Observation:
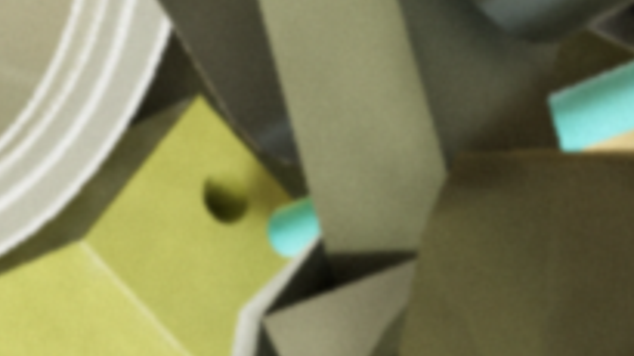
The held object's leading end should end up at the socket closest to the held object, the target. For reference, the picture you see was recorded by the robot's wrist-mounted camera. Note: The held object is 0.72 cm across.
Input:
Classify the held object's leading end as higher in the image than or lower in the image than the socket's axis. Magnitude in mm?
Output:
Lower, 7.8 mm
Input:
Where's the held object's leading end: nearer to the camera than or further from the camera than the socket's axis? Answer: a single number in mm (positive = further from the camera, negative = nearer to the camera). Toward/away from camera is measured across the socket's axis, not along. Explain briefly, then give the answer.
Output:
Leading end at [284, 233], socket at [225, 197]
Gap along the axis ≈ 3.6 mm
Pushed straight in, it lands at [268, 239]
Its miss has a component of 24.3 px further from the camera
Scale that way ≈ 5.51 px/mm
Offset = 24.3 / 5.51 = 4.4 mm
=> +4.4
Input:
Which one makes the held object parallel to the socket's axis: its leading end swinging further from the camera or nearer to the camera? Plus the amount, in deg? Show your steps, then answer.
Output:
If it were straight, the held object would be seen about 40° from end-on
It's seen about 39° from end-on
Its rear end leans 40 - 39 = 1° nearer to the camera, so its leading end points further from the camera
=> Nearer, 1°
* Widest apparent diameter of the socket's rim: 56 px
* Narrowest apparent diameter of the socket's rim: 43 px
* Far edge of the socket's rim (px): [245, 189]
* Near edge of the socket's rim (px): [205, 205]
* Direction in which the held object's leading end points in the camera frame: [-0.61, 0.30, 0.73]
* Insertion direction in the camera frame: [-0.63, 0.31, 0.72]
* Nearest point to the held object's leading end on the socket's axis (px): [240, 190]
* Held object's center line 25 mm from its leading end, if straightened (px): [399, 188]
